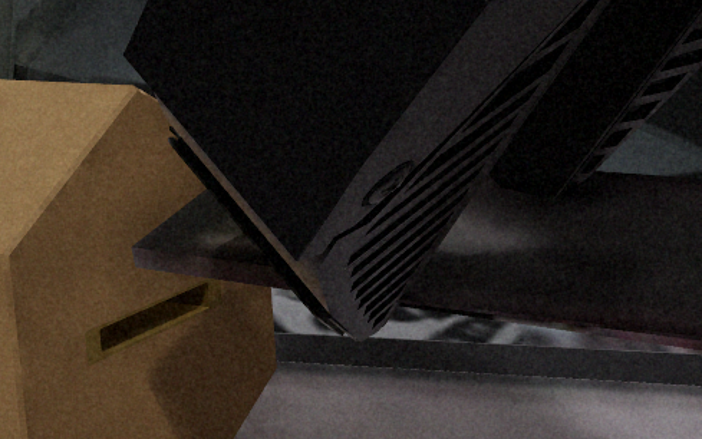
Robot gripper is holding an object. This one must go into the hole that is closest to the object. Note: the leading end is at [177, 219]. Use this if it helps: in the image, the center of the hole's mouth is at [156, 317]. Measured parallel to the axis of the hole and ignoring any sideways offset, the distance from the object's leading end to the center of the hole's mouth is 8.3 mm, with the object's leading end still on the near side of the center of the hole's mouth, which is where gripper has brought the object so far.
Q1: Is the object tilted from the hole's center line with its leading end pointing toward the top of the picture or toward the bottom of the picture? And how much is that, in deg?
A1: down, 1 deg
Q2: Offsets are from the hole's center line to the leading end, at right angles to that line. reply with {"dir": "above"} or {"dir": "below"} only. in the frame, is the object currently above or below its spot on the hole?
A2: {"dir": "above"}
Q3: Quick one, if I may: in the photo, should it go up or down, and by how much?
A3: Down, 13.1 mm
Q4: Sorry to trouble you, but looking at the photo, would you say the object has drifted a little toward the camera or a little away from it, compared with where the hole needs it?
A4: toward
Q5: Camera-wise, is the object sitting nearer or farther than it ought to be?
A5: nearer
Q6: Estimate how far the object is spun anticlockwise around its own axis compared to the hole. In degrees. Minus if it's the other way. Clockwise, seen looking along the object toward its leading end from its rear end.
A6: 11
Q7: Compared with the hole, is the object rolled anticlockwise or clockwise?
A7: anticlockwise
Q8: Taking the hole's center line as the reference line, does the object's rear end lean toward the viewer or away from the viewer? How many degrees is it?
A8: 0 deg
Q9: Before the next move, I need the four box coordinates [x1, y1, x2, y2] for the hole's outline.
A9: [99, 281, 209, 356]
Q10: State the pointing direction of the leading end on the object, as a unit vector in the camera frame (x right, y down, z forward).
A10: [-0.83, -0.05, 0.56]
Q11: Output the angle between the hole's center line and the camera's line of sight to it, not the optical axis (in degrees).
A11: 53 deg
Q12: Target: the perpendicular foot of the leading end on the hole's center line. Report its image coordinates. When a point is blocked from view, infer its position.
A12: [206, 324]
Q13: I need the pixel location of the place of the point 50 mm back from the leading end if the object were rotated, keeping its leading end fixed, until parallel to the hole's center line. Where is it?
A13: [528, 253]
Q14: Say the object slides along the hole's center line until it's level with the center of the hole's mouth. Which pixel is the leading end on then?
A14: [126, 214]
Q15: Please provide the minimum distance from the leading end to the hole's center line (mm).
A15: 16.0 mm
